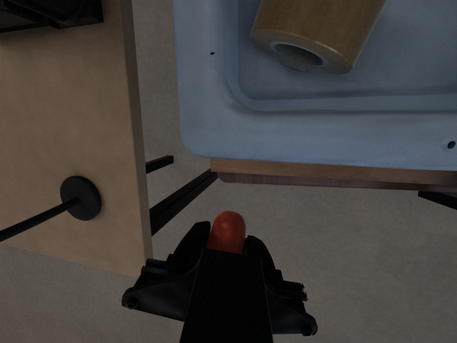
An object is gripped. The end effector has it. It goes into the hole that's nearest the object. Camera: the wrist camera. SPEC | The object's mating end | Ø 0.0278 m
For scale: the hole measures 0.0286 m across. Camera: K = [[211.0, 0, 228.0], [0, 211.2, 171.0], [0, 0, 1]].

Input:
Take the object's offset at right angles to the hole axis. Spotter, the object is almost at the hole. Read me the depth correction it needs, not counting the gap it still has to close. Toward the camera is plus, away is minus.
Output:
+12 mm
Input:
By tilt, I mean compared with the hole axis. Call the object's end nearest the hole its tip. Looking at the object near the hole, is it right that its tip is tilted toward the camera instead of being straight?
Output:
No
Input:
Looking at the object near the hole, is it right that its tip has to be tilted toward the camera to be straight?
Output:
Yes
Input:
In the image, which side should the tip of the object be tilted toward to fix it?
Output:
Right
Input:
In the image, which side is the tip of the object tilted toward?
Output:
Left
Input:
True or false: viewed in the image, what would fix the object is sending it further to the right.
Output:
True
